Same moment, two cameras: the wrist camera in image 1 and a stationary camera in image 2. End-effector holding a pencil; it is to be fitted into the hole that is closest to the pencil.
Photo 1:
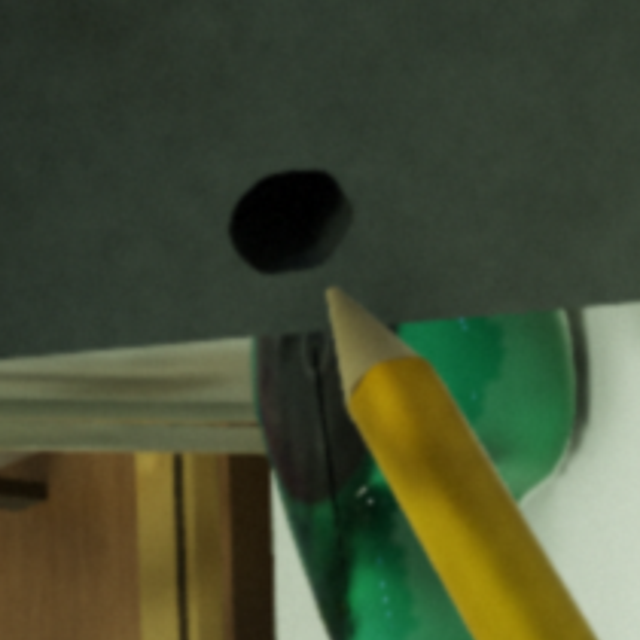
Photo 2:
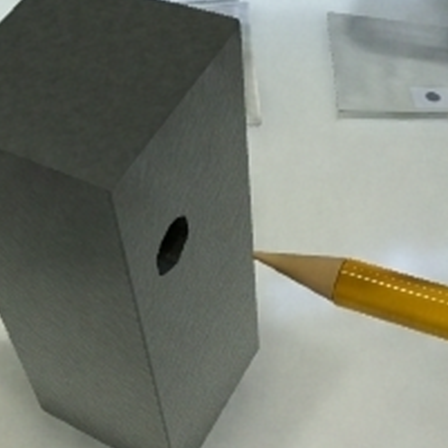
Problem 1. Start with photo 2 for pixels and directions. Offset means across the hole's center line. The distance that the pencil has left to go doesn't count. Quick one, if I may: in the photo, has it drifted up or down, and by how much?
Up, 3.4 mm

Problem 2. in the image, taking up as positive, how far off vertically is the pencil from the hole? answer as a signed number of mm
+3.4 mm

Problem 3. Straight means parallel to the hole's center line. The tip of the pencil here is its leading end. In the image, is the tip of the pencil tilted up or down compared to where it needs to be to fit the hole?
down

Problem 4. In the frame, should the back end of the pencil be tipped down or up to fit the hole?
down
